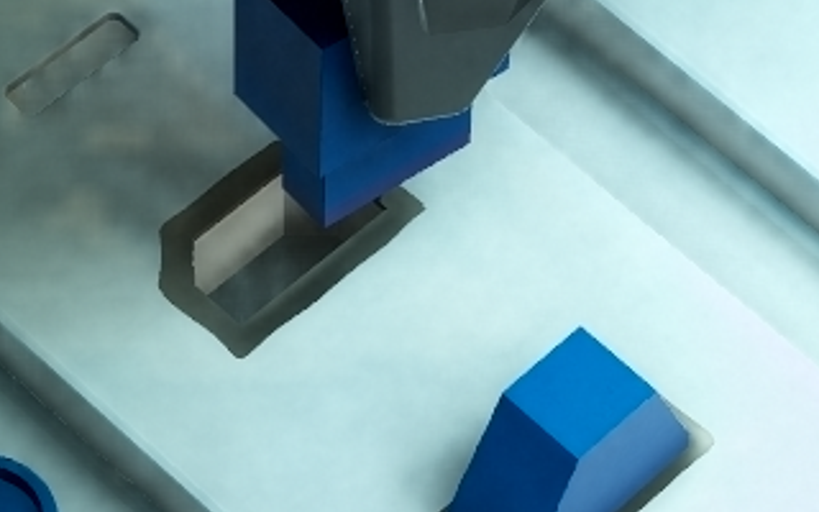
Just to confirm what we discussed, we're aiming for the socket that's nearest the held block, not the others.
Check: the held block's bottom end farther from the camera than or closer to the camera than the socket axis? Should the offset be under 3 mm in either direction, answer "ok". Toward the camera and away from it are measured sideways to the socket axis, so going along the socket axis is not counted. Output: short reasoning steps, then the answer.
Bottom at [370, 158], socket at [277, 233]
Gap along the axis ≈ 11.9 mm
Pushed straight in, it lands at [367, 232]
Its miss has a component of 3.4 px farther from the camera
Scale that way ≈ 9.07 px/mm
Offset = 3.4 / 9.07 = 0.4 mm
Answer: ok
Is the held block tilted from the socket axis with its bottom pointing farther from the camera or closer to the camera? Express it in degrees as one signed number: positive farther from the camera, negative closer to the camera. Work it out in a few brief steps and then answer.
If it were straight, the held block would be seen about 35° from end-on
It's seen about 40° from end-on
Its tail end leans 40 - 35 = 5° farther from the camera, so its bottom points closer to the camera
Answer: -5
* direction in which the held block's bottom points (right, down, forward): [-0.11, 0.63, 0.77]
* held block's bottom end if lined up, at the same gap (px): [277, 159]
